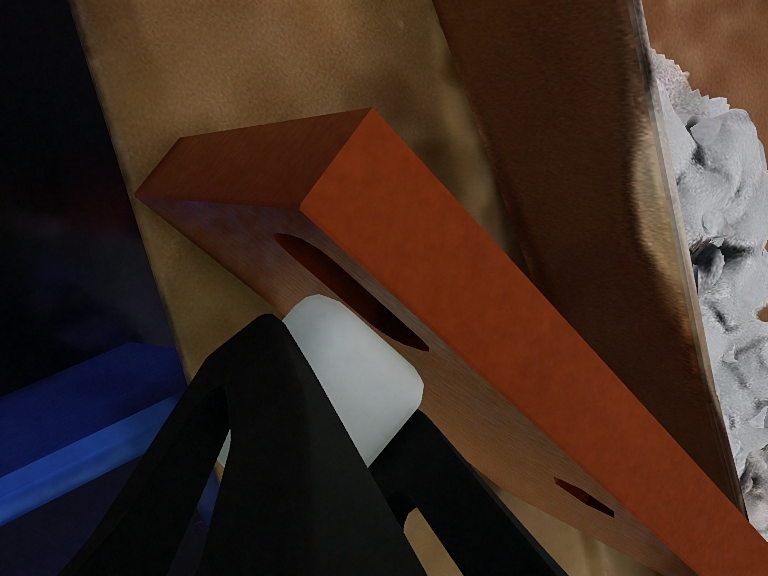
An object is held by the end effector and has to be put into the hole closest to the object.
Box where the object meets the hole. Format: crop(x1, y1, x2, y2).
crop(190, 140, 540, 490)
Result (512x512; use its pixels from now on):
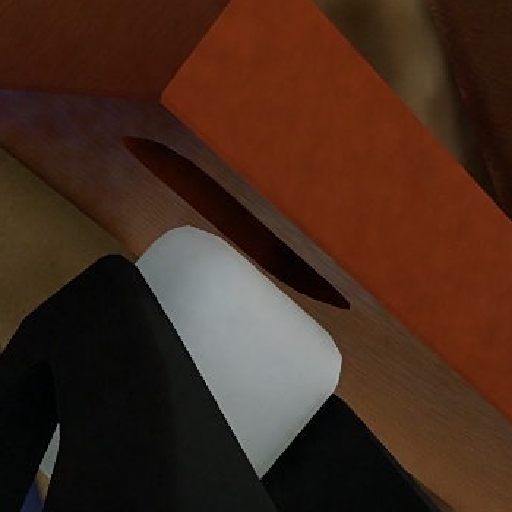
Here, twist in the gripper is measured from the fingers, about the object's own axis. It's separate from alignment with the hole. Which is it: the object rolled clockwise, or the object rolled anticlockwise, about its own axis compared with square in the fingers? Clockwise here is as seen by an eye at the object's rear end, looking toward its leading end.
clockwise
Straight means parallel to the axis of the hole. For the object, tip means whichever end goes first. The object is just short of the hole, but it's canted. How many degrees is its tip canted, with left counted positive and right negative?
-6°
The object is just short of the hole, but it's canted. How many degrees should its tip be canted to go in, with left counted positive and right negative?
+6°
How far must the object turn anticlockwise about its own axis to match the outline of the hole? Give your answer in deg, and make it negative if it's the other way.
16
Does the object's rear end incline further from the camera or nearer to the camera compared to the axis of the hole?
further
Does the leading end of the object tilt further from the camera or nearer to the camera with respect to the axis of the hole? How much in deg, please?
nearer, 9°
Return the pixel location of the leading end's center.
(276, 286)
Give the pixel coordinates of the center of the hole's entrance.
(238, 226)
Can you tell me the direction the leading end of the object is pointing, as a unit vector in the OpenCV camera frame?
[0.65, -0.76, 0.08]
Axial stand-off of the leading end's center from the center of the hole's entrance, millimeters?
3.3 mm
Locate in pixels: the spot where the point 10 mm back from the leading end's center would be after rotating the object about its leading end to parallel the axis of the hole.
(226, 361)
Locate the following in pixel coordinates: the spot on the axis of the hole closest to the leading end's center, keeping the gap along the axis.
(222, 250)
